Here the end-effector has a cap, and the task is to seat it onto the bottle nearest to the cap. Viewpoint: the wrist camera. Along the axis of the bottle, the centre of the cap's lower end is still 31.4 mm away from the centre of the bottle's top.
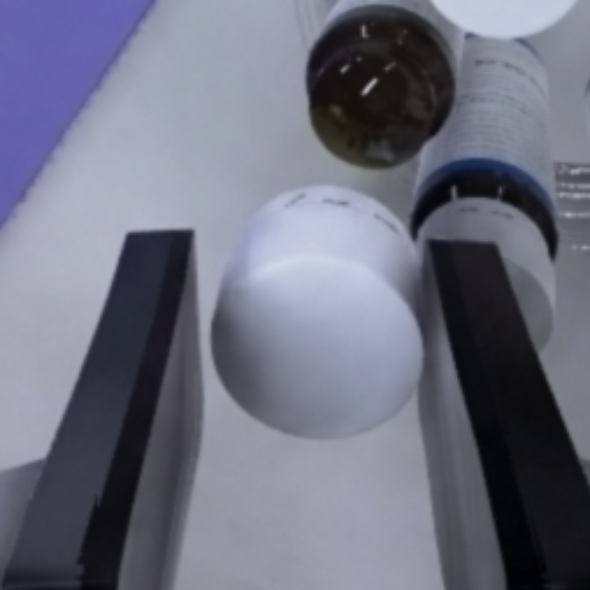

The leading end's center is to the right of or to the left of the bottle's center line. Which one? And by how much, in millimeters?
1 mm right
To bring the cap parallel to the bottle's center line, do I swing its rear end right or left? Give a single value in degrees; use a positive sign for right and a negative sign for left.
-7
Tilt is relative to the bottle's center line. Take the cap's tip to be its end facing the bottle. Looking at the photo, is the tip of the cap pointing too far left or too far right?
It's pointing too far left.
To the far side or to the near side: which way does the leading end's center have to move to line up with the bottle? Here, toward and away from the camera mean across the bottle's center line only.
Near side
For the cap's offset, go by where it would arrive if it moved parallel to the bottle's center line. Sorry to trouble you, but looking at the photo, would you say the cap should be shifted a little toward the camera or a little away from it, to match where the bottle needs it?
toward
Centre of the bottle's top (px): (369, 115)
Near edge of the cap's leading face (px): (350, 188)
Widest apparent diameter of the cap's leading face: 182 px
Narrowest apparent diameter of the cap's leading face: 158 px
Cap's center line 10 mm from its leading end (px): (319, 328)
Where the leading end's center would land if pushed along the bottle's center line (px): (370, 126)
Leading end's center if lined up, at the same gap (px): (324, 252)
